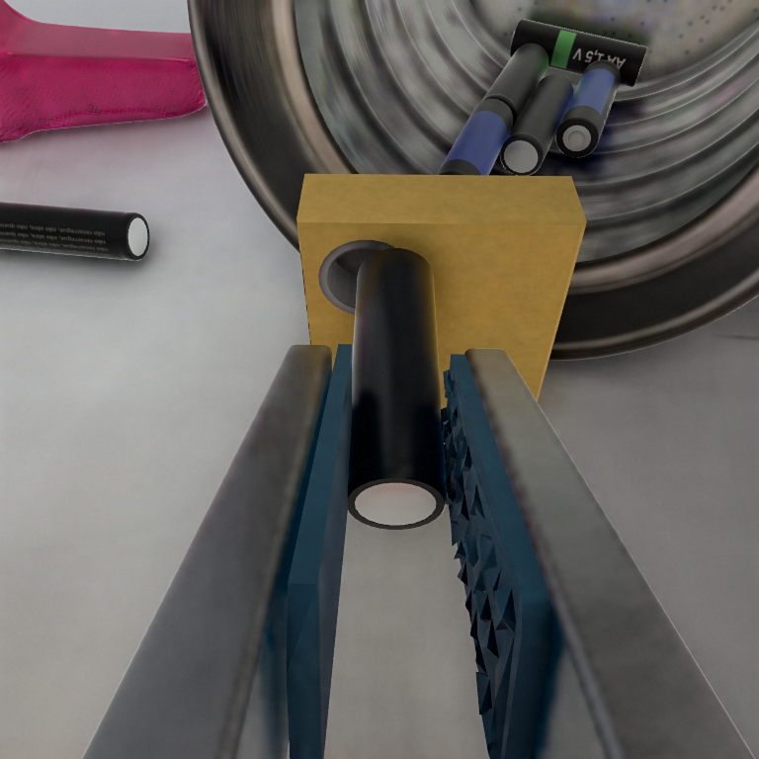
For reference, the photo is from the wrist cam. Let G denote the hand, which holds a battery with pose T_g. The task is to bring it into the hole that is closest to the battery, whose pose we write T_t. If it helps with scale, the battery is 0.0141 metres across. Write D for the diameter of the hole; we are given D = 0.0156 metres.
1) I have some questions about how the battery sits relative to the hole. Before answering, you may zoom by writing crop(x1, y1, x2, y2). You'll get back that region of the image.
crop(190, 150, 580, 540)
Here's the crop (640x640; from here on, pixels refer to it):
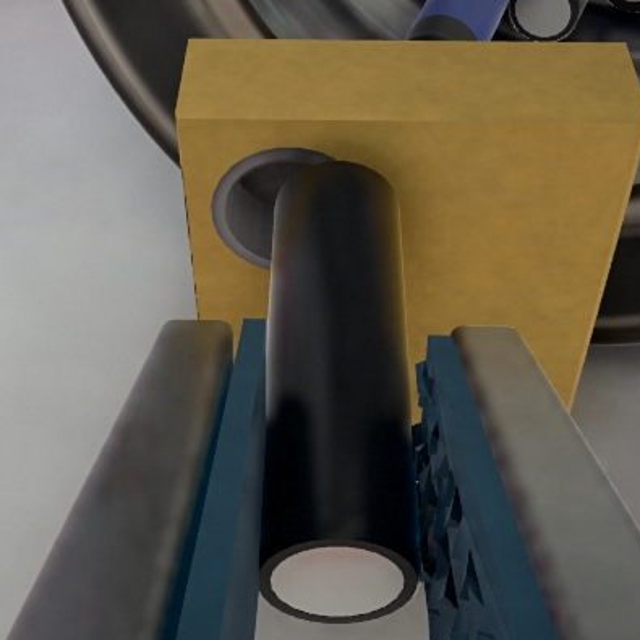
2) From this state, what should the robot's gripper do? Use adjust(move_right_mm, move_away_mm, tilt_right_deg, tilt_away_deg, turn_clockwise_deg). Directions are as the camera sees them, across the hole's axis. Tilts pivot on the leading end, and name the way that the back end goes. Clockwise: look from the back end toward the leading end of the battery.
adjust(-5.3, 2.9, 0, 0, 0)
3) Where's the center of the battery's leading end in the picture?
[337, 200]
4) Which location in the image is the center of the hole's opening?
[291, 213]
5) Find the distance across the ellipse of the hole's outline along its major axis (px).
133 px
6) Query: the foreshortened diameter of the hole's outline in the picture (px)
104 px
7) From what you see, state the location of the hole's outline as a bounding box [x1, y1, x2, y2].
[224, 158, 357, 263]
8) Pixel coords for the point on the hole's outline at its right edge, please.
[357, 215]
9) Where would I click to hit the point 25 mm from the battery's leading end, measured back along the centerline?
[337, 360]
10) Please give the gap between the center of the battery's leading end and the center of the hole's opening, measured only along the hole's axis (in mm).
1.0 mm
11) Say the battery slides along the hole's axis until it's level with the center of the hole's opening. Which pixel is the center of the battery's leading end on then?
[337, 195]
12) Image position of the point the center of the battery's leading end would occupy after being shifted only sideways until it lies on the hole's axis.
[290, 218]
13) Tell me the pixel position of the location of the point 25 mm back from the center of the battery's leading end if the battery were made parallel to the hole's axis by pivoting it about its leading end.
[336, 359]
